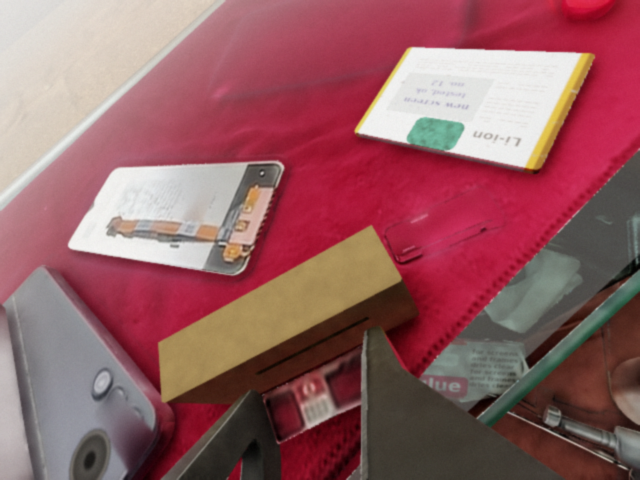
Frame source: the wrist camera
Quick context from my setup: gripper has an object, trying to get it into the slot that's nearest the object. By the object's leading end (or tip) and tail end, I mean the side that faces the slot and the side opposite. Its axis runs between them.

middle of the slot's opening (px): [310, 346]
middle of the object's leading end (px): [318, 365]
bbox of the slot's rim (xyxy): [253, 316, 369, 375]
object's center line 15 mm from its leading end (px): [337, 413]
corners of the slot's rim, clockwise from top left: [253, 374], [367, 316], [369, 318], [258, 375]
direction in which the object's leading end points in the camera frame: [-0.40, -0.83, 0.39]
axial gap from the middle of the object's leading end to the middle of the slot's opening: 7 mm
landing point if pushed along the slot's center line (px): [311, 346]
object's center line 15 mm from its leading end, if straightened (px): [334, 414]

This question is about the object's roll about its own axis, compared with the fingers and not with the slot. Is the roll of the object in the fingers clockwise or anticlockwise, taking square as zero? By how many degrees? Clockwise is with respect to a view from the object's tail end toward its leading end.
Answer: clockwise, 10 degrees

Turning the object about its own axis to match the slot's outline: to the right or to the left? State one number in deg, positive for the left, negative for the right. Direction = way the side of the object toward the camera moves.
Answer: 9

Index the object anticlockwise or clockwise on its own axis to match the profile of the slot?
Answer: anticlockwise

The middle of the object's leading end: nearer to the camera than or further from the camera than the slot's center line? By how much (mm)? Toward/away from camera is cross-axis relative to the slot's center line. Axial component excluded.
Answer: 0 mm

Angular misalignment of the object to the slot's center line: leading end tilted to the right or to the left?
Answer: left

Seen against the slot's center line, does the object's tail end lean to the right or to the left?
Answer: right

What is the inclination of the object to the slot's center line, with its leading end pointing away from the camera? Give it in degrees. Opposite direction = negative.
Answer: -10

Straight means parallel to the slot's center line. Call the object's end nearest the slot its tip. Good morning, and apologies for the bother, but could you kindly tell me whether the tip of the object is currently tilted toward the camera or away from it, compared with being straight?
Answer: Toward
